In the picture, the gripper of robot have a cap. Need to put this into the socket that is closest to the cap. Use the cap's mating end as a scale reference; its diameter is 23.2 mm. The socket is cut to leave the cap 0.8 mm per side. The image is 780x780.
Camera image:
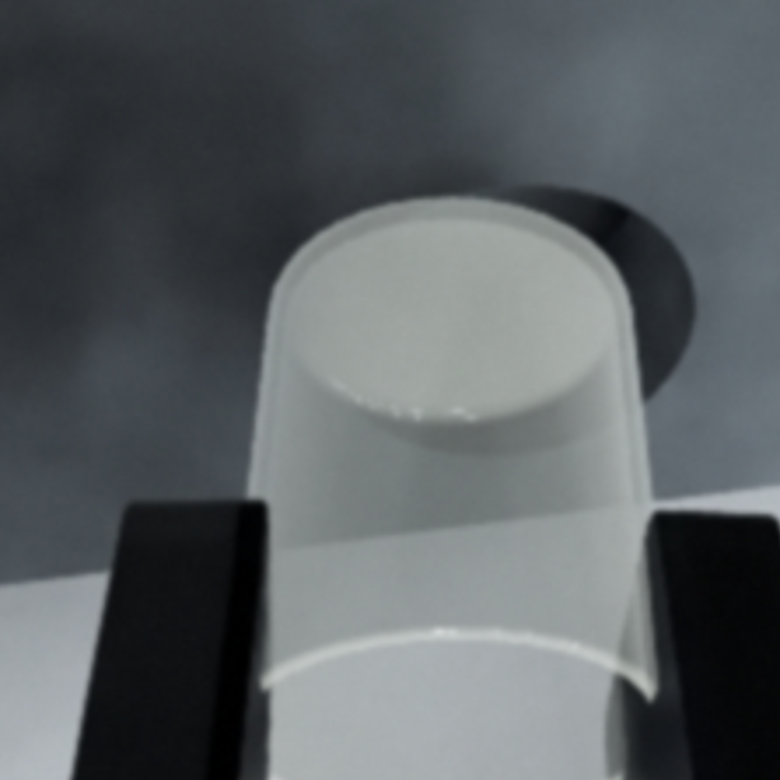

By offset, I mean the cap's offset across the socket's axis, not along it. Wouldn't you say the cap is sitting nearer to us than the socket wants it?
Yes
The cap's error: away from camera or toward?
Toward the camera.
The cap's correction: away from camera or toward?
Away from the camera.
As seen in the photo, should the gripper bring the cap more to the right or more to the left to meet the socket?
It should bring it more to the right.
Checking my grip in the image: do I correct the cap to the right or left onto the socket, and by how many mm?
Right, 3.7 mm
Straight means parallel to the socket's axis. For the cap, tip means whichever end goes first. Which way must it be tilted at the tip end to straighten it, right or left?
left
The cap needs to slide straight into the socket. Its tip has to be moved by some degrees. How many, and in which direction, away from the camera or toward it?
7 degrees, away from the camera.
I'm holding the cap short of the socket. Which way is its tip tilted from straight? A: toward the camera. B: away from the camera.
A
